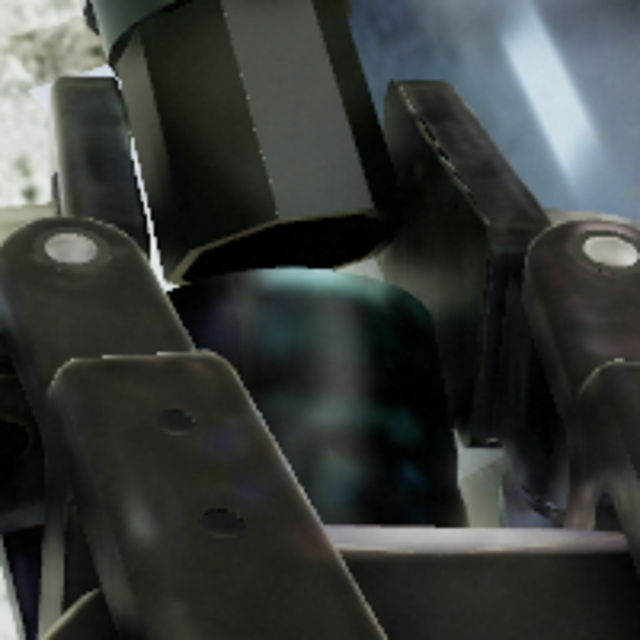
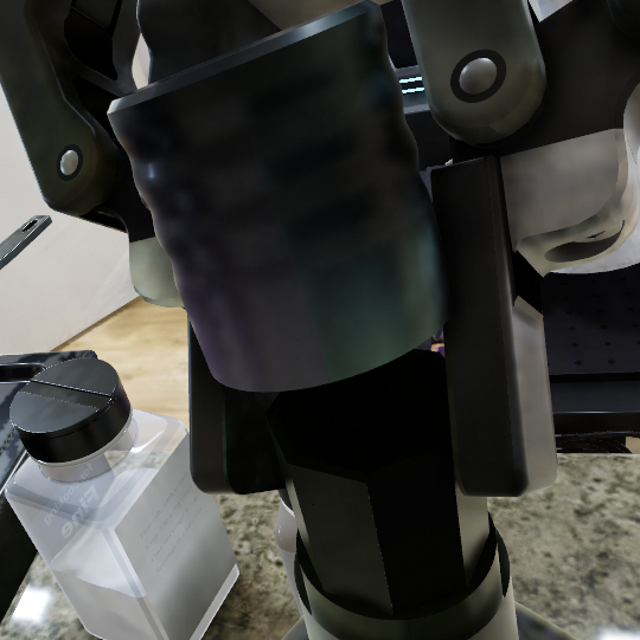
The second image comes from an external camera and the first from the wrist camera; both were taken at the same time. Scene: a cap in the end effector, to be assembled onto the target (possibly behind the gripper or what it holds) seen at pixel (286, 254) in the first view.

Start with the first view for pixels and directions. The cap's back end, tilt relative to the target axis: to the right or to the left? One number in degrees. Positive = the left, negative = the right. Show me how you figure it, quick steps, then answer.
Leading end at [273, 340]
10 mm back along its center line: [284, 441]
If it were straight, that would be at [300, 445]
The difference has a component of 14.0 px to the left
At about 10.67 px/mm, that's 14.0 / 10.67 = 1.3 mm
Its back end leans asin(1.3 / 10) = 7° that way, so its leading end points to the right
So: 7
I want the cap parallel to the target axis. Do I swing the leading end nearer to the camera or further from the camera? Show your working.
If it were straight, the cap would be seen about 78° from end-on
It's seen about 66° from end-on
Its back end leans 78 - 66 = 12° nearer to the camera, so its leading end points further from the camera
So: nearer
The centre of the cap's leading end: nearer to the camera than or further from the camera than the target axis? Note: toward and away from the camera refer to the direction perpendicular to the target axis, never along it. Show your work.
The first view: leading end at [273, 340], target at [286, 254]
The second view: leading end at [326, 326], target at [366, 405]
Let g be the gap along the axis, d the offset away from the first view's camera, and s the offset to the right in the first view
s ≈ -3.5 mm
In the first view it looks 7.7 mm out along the axis: 0.97 g + 0.26 d = 7.7
In the second view it looks 10.3 mm out along the axis: 0.75 g - 0.65 d - 0.08 s = 10.3
Solving: g = 9.2 mm, d = -4.8 mm
So: nearer
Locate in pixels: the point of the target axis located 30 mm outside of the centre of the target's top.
[369, 563]
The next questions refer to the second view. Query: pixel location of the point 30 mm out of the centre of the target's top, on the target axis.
[323, 187]
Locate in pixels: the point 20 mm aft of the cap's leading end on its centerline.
[276, 173]
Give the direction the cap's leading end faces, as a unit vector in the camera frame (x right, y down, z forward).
[0.35, 0.87, 0.33]
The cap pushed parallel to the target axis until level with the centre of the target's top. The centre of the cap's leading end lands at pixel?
[339, 383]
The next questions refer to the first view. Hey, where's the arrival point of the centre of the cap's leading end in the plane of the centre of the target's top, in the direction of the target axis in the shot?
[249, 249]
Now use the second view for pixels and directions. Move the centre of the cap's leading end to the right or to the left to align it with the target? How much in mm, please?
2.7 mm right
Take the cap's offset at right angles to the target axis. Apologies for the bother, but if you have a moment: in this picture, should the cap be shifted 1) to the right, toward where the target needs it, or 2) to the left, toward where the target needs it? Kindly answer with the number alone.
1
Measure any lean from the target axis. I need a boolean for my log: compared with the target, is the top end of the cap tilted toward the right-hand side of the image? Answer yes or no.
no
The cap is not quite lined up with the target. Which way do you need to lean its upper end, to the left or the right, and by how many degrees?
To the right, 6°
